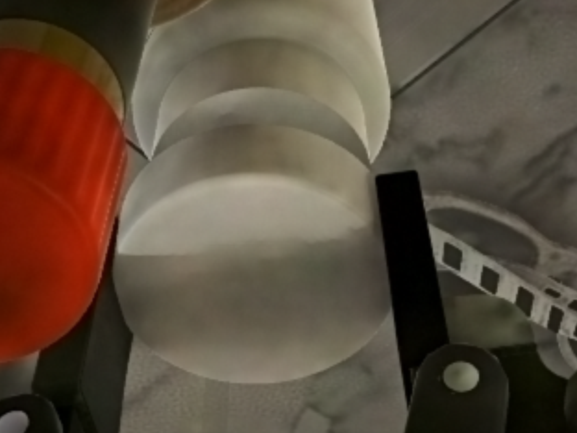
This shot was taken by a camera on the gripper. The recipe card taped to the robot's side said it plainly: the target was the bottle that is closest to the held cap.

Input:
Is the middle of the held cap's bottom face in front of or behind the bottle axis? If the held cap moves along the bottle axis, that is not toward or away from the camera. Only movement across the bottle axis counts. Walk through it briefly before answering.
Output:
Leading end at (255, 230), bottle at (260, 182)
Gap along the axis ≈ 10.3 mm
Pushed straight on, it lands at (256, 193)
Its miss has a component of 10.8 px away from the viewer
Scale that way ≈ 4.45 px/mm
Offset = 10.8 / 4.45 = 2.4 mm
So: Behind
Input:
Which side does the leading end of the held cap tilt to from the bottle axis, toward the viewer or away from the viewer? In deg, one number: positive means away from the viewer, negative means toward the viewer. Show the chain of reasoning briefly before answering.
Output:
If it were straight, the held cap would be seen about 39° from end-on
It's seen about 42° from end-on
Its back end leans 42 - 39 = 3° away from the viewer, so its leading end points toward the viewer
So: -3
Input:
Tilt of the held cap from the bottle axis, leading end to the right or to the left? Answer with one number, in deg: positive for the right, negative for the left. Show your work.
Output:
Leading end at (255, 230)
10 mm back along its center line: (255, 272)
If it were straight, that would be at (255, 269)
The difference has a component of 0.1 px to the right
At about 6.04 px/mm, that's 0.1 / 6.04 = 0.0 mm
Its back end leans asin(0.0 / 10) = 0° that way
So: 0
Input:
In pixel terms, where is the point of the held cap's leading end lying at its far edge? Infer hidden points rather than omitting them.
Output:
(253, 327)
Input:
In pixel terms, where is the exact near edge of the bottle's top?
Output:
(262, 86)
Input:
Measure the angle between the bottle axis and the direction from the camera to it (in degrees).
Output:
37°
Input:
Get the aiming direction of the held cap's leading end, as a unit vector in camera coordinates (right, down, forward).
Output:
[-0.02, -0.48, 0.88]
